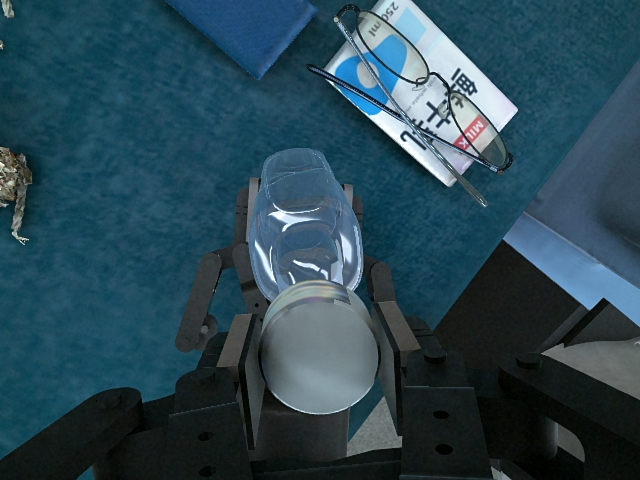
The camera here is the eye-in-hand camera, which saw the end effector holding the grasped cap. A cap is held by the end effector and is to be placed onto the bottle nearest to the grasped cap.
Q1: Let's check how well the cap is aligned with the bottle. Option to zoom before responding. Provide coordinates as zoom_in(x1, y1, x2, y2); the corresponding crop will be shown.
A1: zoom_in(180, 150, 440, 410)
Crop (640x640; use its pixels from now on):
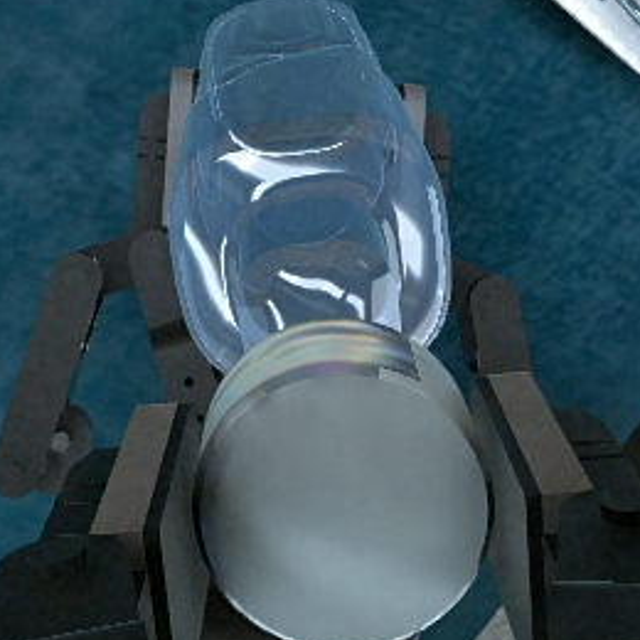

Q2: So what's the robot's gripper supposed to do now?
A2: Tilt the cap's rear end 7° farther from the camera, pivoting on its leading end. Move the cap 0.17 cm farther from the camera. Then guide it straight on.

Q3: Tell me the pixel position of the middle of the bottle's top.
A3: [320, 319]

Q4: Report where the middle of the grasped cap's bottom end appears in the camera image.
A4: [339, 450]

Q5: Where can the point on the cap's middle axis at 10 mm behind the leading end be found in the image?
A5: [342, 484]

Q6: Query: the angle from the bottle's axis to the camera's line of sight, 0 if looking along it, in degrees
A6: 24

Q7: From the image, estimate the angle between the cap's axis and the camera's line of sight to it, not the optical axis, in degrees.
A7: 23

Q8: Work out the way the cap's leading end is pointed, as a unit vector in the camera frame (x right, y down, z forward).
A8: [-0.04, -0.22, 0.97]

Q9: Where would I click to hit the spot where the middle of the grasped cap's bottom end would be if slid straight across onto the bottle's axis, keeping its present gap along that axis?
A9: [338, 463]

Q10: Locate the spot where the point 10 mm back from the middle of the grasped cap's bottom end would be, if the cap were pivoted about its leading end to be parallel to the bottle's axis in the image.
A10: [344, 493]

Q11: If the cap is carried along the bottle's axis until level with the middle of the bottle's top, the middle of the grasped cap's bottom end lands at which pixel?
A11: [320, 309]
